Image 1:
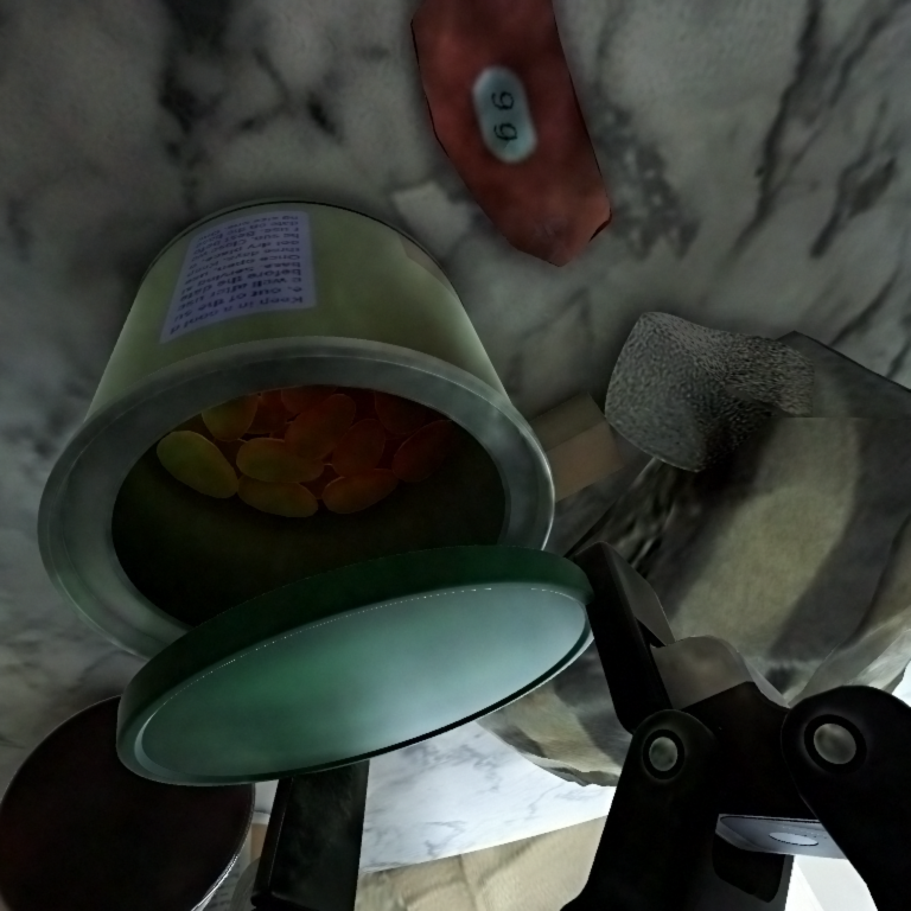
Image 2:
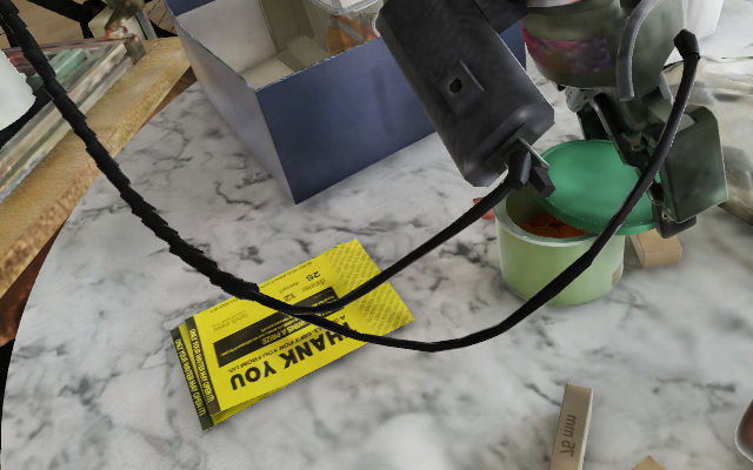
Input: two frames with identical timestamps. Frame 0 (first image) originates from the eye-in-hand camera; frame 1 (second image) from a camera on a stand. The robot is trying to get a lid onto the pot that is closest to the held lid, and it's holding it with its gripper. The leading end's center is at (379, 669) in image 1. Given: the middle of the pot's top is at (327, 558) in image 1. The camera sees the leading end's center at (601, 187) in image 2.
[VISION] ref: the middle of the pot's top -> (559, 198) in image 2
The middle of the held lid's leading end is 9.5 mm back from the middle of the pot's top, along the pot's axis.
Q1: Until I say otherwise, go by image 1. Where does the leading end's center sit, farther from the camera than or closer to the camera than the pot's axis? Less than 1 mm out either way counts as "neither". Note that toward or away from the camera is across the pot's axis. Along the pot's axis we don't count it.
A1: Farther
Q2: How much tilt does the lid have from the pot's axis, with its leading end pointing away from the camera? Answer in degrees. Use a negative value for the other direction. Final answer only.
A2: -9
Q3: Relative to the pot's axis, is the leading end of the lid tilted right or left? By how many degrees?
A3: 4° left
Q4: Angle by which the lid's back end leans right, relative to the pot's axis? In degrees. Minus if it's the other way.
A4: 4
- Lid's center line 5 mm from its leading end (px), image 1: (385, 694)
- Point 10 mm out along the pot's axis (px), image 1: (331, 605)
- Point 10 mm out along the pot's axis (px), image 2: (559, 186)
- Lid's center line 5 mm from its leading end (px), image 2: (603, 181)
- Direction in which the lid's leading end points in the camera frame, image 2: [0.02, 0.72, 0.69]
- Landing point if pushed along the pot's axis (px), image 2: (600, 198)
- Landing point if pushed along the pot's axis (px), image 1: (373, 627)
